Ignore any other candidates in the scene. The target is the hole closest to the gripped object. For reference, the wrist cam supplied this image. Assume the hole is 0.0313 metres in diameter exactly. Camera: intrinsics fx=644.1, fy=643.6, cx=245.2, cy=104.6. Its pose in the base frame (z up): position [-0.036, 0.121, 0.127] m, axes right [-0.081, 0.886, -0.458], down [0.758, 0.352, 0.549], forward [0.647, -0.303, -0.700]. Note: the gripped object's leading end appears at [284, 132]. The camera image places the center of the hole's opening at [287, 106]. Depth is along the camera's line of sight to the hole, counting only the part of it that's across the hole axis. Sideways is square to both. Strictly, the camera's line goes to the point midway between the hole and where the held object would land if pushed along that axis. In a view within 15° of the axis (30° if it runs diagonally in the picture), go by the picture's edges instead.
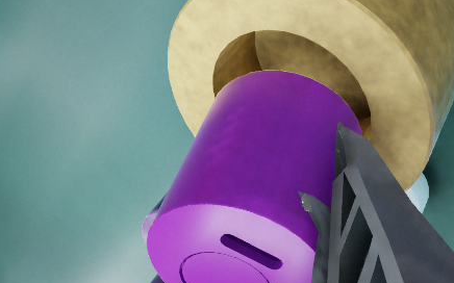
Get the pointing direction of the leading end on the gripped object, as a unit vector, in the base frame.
[-0.02, -0.20, -0.98]
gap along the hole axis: 5.6 mm
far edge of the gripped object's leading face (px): [253, 175]
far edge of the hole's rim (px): [254, 153]
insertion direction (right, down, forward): [0.46, -0.55, 0.70]
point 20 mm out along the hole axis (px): [236, 175]
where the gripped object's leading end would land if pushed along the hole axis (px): [297, 114]
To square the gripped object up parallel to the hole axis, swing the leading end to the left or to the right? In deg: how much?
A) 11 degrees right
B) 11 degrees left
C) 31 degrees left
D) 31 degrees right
A
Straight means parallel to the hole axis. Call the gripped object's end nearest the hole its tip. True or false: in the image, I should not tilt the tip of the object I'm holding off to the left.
True
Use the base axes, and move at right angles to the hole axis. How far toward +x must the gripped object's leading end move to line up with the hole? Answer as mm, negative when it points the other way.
-0.9
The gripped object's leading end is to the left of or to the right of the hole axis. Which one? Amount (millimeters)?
2.3 mm right
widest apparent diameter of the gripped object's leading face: 156 px
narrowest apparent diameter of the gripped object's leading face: 112 px
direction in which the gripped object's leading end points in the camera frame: [0.27, -0.62, 0.73]
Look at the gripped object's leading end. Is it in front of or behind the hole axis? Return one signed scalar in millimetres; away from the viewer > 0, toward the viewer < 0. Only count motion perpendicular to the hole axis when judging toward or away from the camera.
0.2
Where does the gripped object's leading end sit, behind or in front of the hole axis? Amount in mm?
0.2 mm behind
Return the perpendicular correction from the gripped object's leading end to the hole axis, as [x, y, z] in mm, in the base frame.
[-0.9, -2.1, 0.0]
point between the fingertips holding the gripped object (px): [260, 151]
